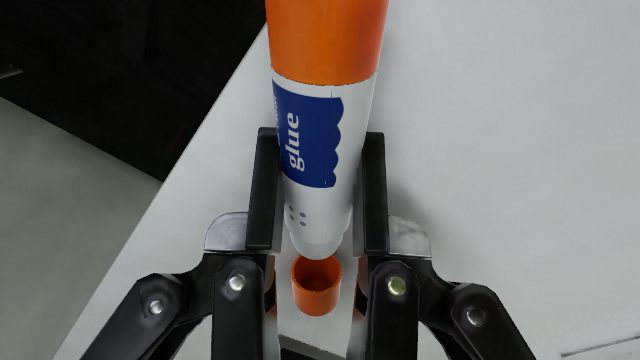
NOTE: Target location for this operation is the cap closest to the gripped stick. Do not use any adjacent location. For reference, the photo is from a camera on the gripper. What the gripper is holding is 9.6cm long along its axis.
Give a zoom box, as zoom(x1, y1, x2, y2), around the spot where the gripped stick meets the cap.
zoom(160, 40, 480, 360)
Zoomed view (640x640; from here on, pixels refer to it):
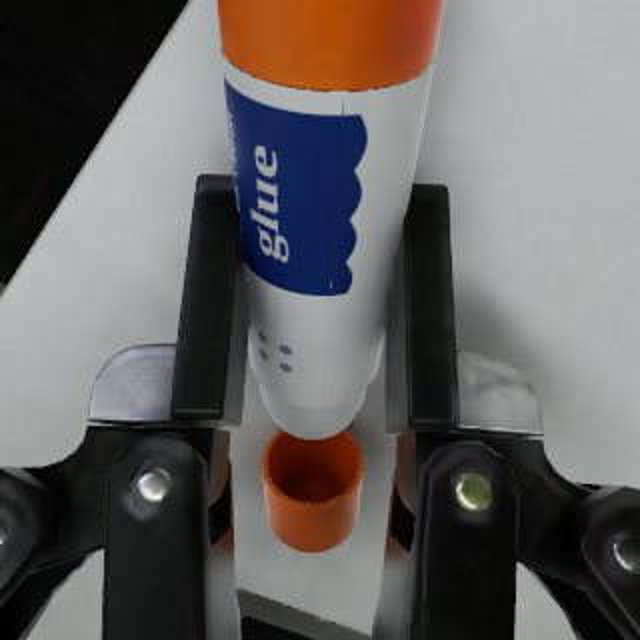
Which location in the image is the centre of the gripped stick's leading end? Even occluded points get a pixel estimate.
[312, 398]
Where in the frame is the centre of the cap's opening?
[312, 460]
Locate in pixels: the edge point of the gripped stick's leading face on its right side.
[358, 399]
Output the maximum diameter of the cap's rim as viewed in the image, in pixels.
91
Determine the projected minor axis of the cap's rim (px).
80
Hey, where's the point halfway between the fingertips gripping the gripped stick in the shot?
[321, 204]
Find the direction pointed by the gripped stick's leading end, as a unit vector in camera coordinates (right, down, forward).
[-0.04, 0.72, 0.69]
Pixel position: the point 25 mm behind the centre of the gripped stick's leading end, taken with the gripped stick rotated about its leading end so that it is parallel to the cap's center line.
[313, 316]
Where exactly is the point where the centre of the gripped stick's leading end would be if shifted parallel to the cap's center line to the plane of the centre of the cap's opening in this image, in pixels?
[312, 469]
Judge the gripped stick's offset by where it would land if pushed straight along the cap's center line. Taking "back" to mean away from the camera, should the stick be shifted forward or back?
back
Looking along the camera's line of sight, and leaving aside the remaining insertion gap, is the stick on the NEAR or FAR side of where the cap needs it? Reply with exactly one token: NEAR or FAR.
NEAR
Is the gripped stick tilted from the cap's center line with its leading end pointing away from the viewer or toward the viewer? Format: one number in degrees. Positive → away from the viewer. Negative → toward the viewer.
7
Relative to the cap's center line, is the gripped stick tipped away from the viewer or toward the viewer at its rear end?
toward
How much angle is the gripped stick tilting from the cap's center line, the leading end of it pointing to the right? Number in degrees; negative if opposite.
-1
